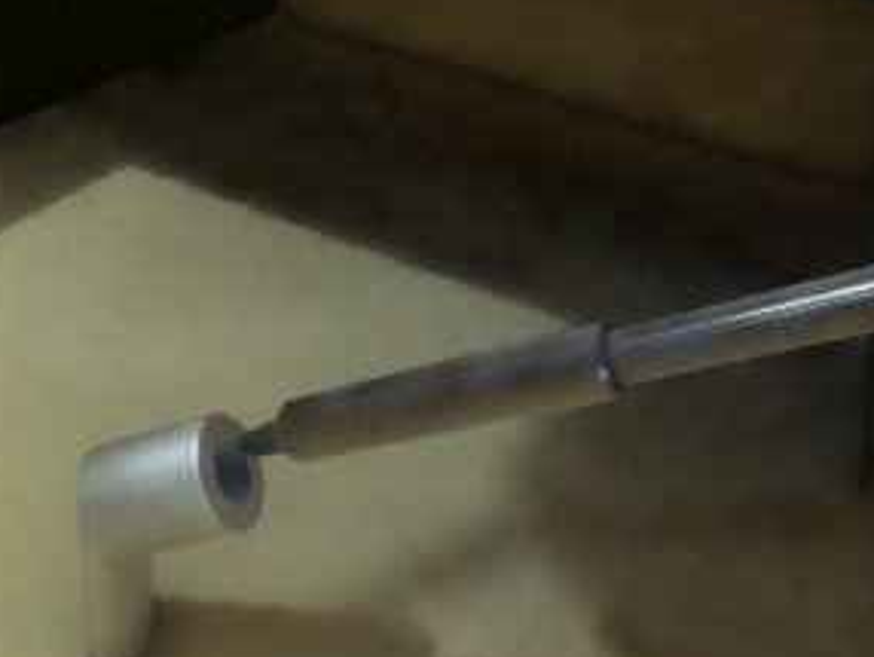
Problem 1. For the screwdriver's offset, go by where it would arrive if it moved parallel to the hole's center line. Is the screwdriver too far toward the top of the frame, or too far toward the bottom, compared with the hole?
Too far toward the top
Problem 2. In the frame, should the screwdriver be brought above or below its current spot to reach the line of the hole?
Below
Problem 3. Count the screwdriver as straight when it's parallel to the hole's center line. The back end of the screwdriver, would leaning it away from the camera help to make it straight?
Yes
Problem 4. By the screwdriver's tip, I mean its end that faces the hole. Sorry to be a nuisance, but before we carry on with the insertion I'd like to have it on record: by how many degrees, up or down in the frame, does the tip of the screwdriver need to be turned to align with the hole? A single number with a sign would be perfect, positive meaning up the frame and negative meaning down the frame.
-1.6°
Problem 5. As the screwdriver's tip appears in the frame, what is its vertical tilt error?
Tip tilted up
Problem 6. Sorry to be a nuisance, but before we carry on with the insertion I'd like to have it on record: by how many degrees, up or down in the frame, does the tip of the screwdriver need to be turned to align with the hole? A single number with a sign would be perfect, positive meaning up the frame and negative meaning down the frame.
-1.6°
